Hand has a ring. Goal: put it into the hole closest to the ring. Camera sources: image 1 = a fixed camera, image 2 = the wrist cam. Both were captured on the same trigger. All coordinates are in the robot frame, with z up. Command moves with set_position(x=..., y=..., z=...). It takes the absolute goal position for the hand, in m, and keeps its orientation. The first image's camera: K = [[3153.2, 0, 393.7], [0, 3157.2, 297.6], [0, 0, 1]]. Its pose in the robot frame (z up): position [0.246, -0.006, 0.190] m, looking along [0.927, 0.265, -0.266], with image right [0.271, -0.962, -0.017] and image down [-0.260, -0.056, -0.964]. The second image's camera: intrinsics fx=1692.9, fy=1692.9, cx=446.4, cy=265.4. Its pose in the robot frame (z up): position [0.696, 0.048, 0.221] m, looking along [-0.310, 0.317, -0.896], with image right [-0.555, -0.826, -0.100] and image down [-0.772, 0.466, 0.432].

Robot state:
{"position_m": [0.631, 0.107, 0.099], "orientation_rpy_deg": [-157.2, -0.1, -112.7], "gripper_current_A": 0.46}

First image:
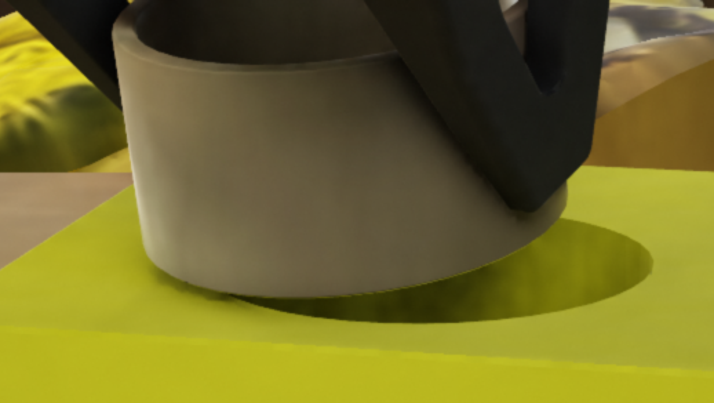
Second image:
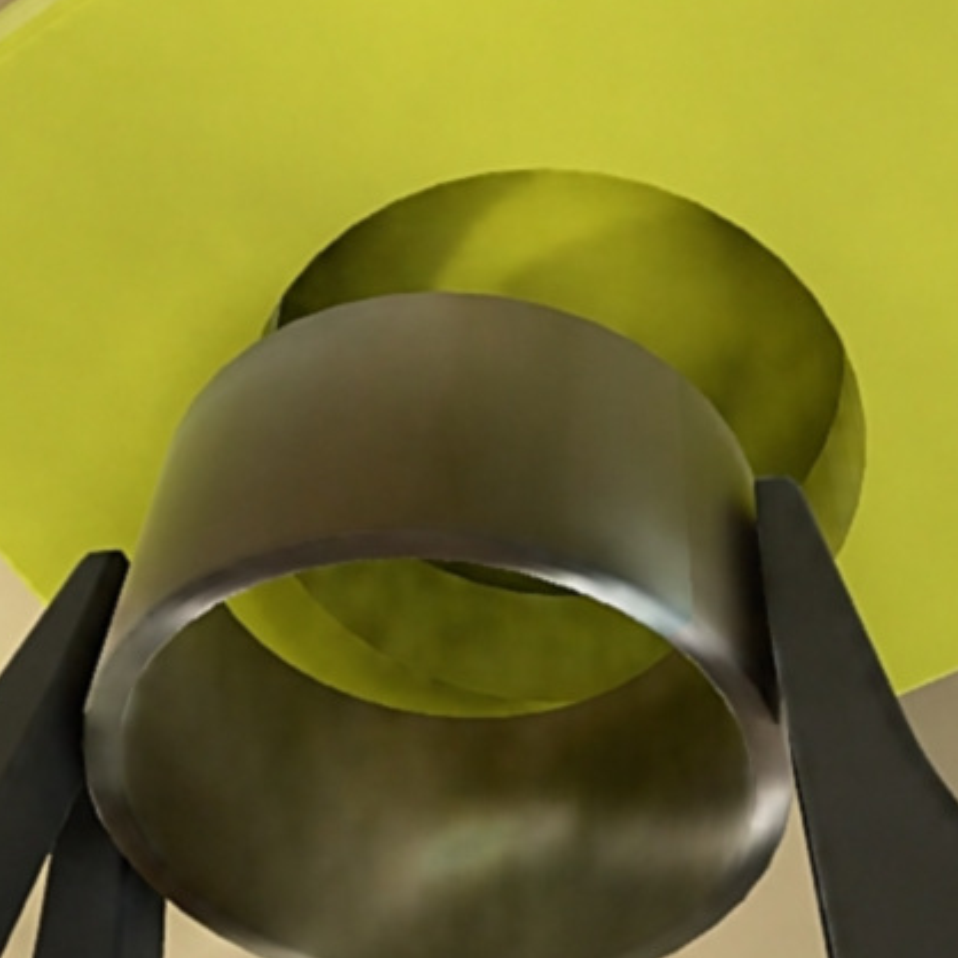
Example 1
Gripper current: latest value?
0.46 A
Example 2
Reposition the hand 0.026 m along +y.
set_position(x=0.631, y=0.133, z=0.099)
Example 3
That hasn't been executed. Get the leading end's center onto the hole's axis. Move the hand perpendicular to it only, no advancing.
set_position(x=0.631, y=0.097, z=0.099)
